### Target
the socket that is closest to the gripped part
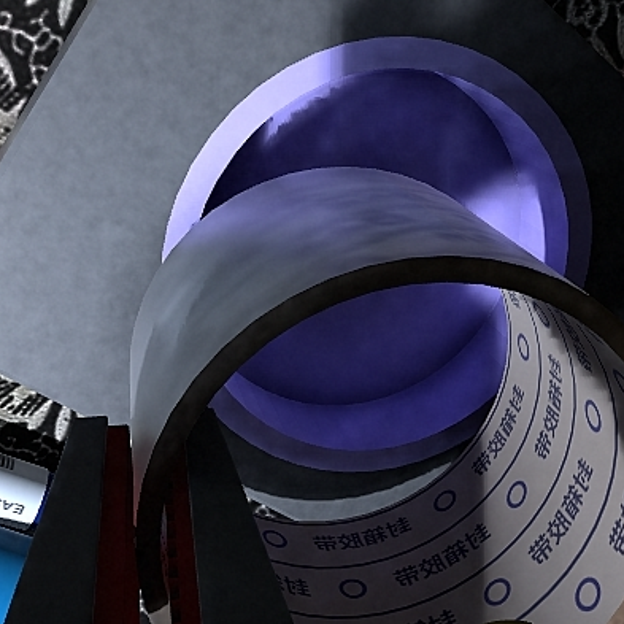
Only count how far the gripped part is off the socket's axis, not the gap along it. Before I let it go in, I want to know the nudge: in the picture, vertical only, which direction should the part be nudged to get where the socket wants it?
Up

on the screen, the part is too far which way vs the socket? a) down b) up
a

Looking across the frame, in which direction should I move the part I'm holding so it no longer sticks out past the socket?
To the right.

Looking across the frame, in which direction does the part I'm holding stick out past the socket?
To the left.

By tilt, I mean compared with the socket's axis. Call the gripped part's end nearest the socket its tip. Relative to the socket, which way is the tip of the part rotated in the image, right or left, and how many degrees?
Right, 3.7 degrees

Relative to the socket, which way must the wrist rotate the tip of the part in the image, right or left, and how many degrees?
Left, 3.7 degrees

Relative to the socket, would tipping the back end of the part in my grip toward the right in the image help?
Yes
